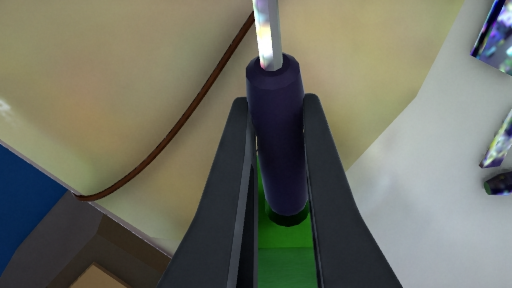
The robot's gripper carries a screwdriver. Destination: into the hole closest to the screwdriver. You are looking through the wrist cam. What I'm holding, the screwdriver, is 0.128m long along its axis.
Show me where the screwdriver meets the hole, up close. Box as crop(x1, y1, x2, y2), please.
crop(160, 50, 360, 250)
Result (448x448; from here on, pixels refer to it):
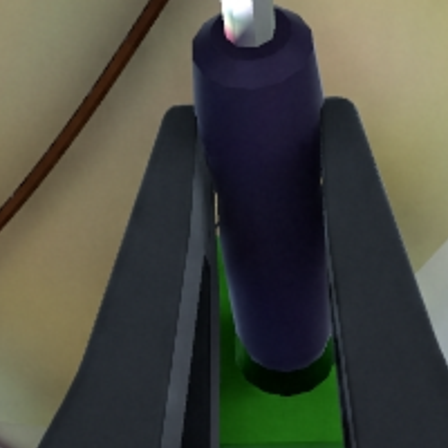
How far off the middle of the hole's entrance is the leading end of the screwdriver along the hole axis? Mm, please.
3.2 mm
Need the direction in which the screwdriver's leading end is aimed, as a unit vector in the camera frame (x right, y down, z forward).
[0.11, 0.63, 0.77]
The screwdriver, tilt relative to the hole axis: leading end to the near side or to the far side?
Near side
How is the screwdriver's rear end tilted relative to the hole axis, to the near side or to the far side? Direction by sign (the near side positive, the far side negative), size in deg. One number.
-4.2
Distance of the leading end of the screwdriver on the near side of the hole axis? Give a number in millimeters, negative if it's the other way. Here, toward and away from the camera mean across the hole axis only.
0.2
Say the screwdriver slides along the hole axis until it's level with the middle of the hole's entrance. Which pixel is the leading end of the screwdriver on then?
(285, 349)
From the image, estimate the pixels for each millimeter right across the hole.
7.2
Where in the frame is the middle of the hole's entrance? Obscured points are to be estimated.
(284, 347)
